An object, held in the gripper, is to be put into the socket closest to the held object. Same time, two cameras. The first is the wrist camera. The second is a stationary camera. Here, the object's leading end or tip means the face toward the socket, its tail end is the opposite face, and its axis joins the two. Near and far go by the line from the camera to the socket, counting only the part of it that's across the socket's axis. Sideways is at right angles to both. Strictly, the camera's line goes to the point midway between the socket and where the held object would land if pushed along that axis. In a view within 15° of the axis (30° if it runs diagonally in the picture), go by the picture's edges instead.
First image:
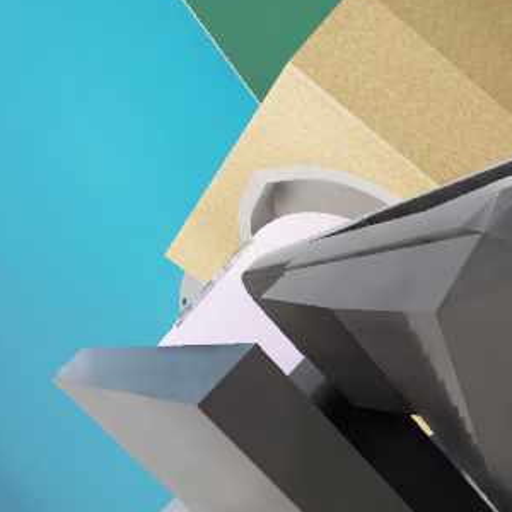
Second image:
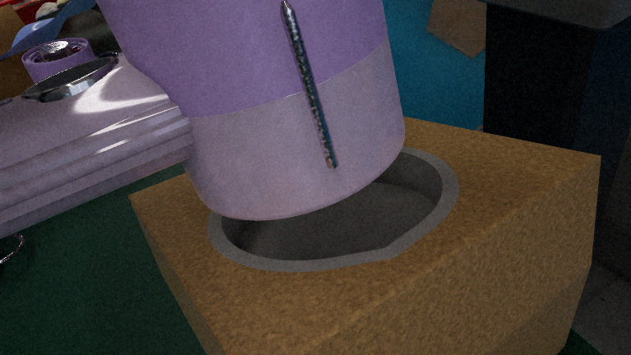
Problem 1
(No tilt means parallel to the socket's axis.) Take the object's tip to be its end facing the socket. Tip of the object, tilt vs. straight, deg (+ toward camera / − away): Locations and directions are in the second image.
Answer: -7°
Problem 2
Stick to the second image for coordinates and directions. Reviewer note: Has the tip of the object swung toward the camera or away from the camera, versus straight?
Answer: The tip has swung 7° away from the camera.
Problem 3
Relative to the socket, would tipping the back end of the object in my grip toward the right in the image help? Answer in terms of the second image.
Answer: Yes
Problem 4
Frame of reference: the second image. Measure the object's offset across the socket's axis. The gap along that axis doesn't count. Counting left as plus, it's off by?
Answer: 6.2 mm
